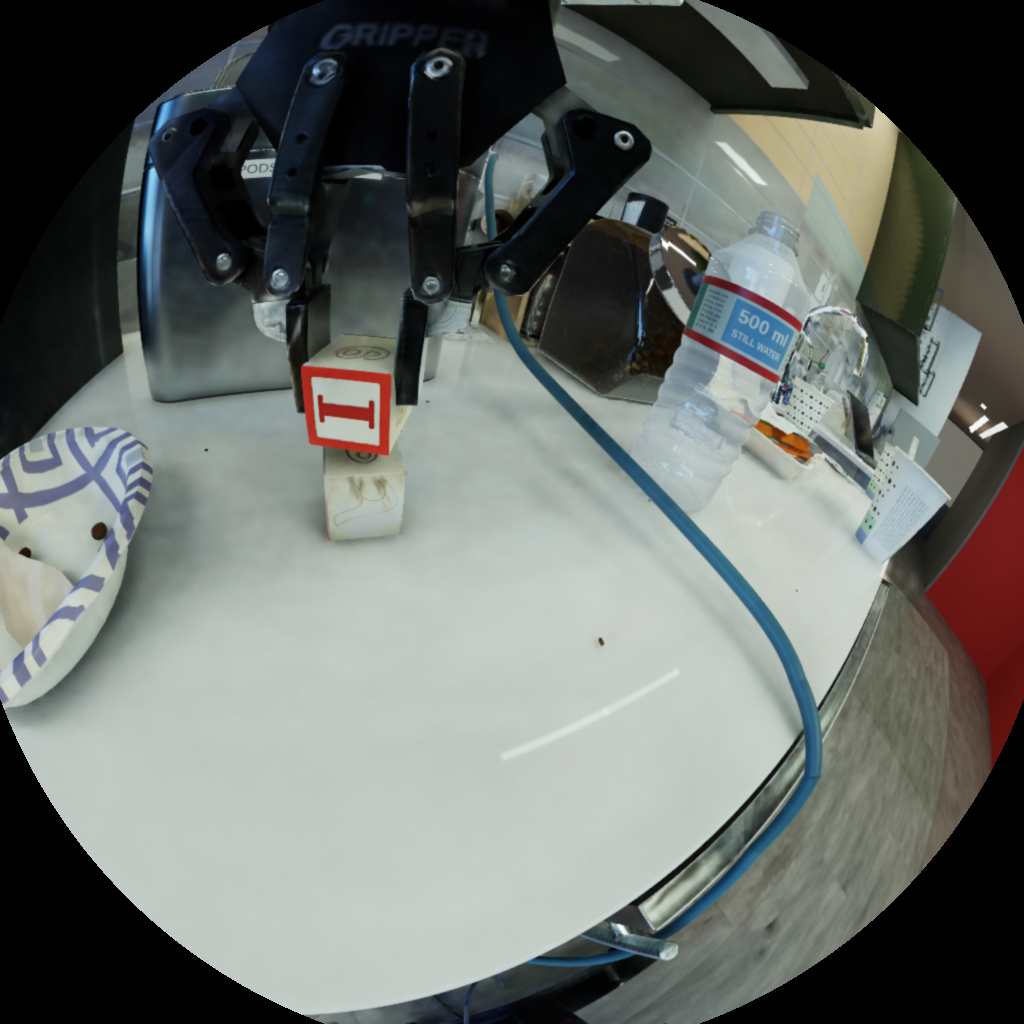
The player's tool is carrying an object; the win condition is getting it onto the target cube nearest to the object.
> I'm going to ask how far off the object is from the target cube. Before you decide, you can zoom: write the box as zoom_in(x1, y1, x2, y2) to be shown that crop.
zoom_in(260, 290, 470, 500)
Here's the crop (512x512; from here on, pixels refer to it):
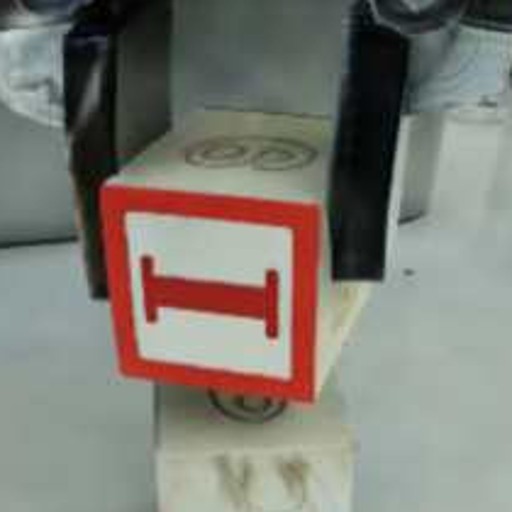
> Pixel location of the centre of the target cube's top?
(248, 394)
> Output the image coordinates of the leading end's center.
(251, 331)
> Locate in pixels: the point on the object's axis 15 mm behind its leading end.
(248, 243)
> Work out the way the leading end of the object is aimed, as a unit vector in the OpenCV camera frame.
[-0.20, 0.70, 0.69]
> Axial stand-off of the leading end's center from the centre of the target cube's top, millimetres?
11 mm
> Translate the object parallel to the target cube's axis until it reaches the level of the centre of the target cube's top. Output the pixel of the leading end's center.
(248, 394)
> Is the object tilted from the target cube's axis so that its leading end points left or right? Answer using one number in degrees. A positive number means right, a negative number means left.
+4
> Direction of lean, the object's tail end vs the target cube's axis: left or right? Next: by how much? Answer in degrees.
4° left
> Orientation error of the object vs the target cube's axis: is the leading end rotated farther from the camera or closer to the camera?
Farther
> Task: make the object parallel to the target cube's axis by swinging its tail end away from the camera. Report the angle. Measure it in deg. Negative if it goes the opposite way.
+5
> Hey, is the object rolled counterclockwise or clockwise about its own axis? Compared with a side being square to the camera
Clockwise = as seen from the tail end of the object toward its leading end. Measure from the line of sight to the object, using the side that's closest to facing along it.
Clockwise
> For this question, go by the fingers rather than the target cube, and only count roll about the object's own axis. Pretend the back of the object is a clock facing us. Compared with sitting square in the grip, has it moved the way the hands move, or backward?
It has moved the way the hands move, 9°.
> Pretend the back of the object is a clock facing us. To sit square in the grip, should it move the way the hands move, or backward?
It should move backward, 9°.
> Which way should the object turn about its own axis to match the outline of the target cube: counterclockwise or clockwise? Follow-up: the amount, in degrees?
25° counterclockwise
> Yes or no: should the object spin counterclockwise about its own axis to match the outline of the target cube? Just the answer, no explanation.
Yes
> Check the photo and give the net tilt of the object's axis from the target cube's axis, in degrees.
7
